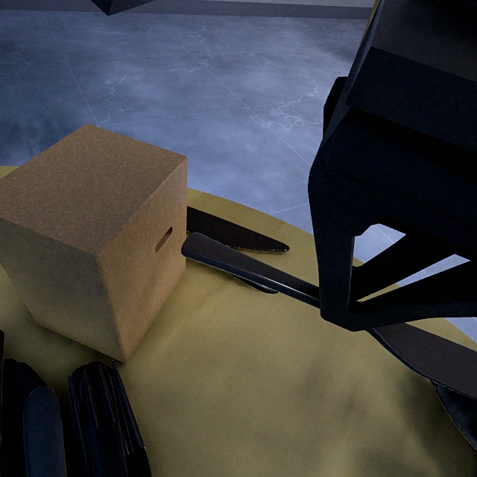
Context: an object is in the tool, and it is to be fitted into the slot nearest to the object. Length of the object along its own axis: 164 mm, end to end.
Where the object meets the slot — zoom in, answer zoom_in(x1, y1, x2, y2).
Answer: zoom_in(120, 130, 330, 340)
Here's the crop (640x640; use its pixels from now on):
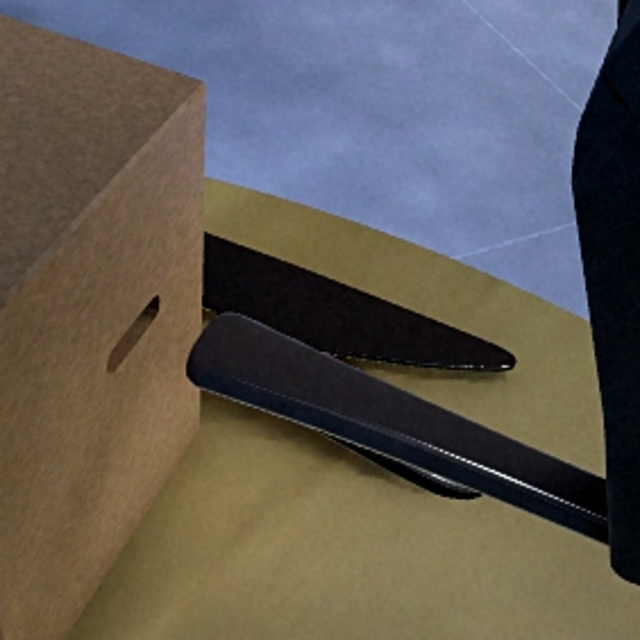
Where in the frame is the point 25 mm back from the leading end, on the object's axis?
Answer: (366, 412)
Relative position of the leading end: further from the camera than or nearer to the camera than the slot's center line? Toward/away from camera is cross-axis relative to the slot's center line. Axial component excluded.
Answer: further
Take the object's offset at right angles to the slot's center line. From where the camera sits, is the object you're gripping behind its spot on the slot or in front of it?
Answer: Behind
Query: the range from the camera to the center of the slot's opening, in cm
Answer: 14.6 cm
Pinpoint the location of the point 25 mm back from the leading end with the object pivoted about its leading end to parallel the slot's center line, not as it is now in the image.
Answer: (367, 404)
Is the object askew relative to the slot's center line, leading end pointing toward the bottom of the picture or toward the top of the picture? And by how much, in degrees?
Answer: 2° up
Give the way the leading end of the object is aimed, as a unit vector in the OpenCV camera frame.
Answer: [-0.92, -0.38, 0.11]
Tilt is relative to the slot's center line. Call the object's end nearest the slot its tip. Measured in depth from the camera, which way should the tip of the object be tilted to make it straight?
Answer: Away from the camera
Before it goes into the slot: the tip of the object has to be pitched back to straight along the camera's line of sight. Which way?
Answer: Away from the lens
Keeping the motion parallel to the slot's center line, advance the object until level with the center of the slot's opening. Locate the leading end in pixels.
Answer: (144, 321)
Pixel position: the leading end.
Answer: (200, 342)
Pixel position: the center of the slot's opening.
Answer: (134, 333)
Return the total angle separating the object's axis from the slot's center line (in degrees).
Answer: 4
